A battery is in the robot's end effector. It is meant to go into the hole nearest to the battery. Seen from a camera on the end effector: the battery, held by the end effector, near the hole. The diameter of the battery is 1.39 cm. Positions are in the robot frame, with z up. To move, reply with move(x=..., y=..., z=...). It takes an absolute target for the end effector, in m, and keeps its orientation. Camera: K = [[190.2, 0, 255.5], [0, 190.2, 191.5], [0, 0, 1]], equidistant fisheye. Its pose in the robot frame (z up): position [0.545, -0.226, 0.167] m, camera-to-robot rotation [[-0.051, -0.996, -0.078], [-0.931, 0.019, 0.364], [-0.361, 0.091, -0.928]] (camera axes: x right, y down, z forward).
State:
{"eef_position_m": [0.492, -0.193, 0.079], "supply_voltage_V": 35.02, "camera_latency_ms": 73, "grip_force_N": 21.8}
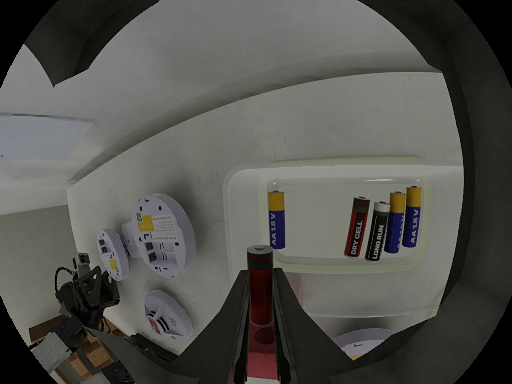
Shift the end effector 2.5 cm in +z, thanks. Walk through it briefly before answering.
Now at [0.492, -0.193, 0.079]
Move by [0.000, 0.000, 0.025]
x: 0.492 + 0.000 = 0.492
y: -0.193 + 0.000 = -0.193
z: 0.079 + 0.025 = 0.104
Answer: move(x=0.492, y=-0.193, z=0.104)

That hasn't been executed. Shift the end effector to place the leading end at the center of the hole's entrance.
move(x=0.481, y=-0.197, z=0.081)

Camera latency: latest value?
73 ms
